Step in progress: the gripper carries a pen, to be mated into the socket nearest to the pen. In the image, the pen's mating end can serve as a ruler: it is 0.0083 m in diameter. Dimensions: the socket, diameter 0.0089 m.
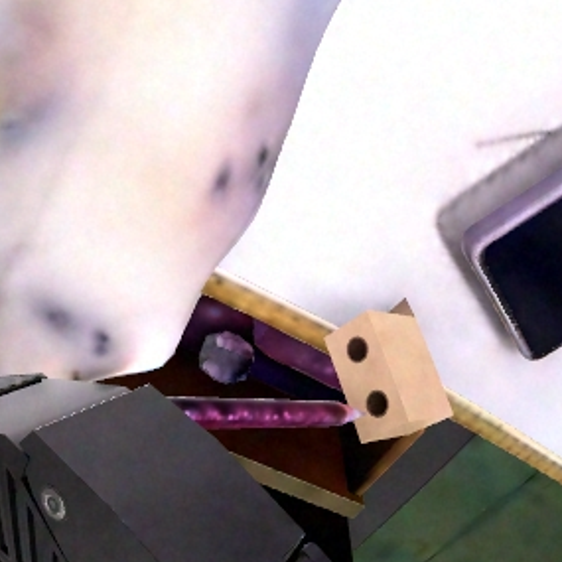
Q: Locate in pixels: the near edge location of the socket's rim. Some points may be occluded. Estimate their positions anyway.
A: (387, 402)
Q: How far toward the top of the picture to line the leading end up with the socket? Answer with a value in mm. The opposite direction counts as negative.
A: 3
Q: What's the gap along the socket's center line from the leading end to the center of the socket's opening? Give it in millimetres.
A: 11 mm
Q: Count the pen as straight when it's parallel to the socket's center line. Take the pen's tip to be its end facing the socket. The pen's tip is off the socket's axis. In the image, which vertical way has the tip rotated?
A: Down
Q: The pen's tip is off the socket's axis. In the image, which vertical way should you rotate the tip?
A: Up
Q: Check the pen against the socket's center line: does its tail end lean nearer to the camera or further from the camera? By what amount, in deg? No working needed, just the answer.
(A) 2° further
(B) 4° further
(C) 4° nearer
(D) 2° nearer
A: B
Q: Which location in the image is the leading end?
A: (365, 414)
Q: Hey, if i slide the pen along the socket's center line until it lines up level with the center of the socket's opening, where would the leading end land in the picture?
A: (382, 412)
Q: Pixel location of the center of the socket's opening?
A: (377, 403)
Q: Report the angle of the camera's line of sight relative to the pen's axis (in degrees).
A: 39°
